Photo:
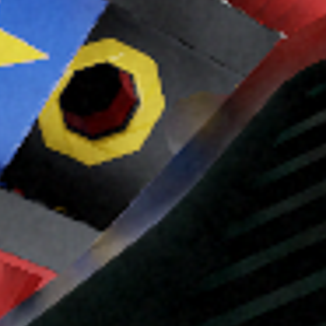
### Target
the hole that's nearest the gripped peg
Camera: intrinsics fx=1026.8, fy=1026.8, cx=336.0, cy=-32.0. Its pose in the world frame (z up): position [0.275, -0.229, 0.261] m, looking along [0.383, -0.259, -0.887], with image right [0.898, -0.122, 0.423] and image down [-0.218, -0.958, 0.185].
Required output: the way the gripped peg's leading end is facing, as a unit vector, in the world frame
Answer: [-0.10, -0.23, -0.97]
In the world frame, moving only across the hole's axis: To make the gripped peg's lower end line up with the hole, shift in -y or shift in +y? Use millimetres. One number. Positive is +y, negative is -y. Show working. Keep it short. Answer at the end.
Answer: Move right ≈ -9.6 mm, along [0.99, -0.13, 0.00]
Move down in the image ≈ -1.0 mm, along [-0.13, -0.99, 0.00]
y: -9.6 × -0.13 + -1.0 × -0.99 = 2.2 mm
Final answer: 2.2
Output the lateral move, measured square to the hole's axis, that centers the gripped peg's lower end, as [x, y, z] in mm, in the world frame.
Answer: [-9.4, 2.3, 0.0]
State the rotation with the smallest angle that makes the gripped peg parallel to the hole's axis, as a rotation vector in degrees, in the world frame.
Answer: [14, -6, 0]
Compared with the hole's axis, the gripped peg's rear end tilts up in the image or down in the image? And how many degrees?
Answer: Hard to tell from this view: probably between 31 deg up and 5 deg down. A closer look or another angle would help.
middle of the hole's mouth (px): [100, 102]
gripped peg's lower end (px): [189, 126]
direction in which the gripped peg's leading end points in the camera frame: [-0.47, 0.07, 0.88]
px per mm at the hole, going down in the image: 6.5
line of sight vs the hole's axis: 22 deg
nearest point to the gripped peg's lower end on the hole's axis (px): [120, 129]
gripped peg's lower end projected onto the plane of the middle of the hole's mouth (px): [165, 99]
